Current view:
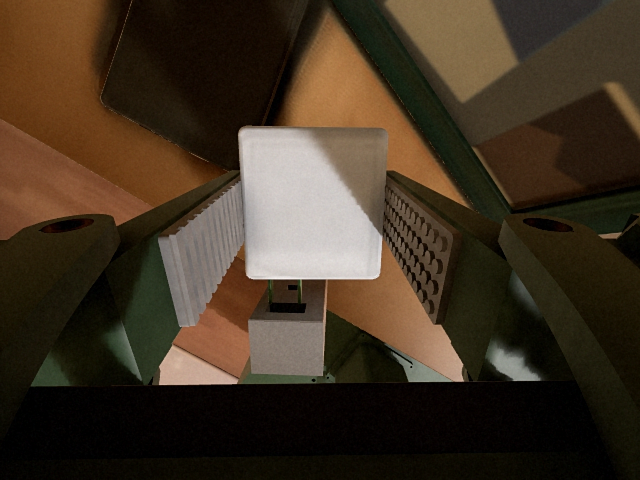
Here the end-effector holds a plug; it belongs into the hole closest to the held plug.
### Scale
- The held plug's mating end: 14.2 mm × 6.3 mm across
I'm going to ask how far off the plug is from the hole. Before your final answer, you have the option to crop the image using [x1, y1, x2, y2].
[170, 210, 360, 400]
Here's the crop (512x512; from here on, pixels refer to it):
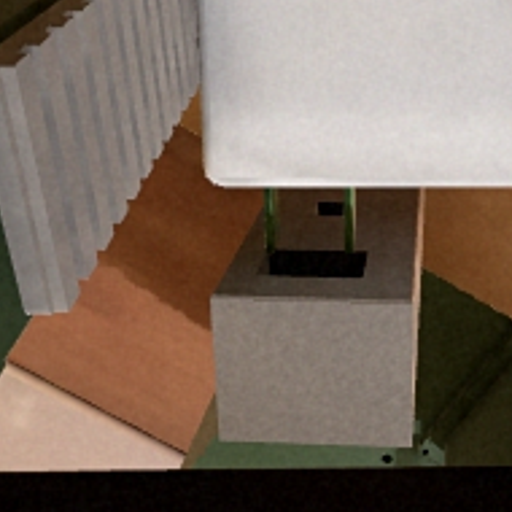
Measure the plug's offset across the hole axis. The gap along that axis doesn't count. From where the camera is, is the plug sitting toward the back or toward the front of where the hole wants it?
back
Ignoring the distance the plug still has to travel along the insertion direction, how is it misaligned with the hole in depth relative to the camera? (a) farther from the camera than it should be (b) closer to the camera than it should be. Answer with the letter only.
a
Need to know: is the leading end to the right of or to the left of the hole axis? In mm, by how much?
Left, 0.3 mm
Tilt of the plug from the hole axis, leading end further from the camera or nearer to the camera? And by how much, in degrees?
Nearer, 1°
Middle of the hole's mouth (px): (313, 263)
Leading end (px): (311, 245)
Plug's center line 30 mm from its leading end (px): (307, 68)
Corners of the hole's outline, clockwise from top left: (268, 249), (368, 251), (363, 278), (255, 275)
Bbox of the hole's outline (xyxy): [255, 249, 368, 278]
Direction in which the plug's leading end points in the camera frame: [-0.01, 0.97, 0.23]
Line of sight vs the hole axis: 63°
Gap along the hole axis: 1.9 mm
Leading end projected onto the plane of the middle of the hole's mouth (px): (311, 255)
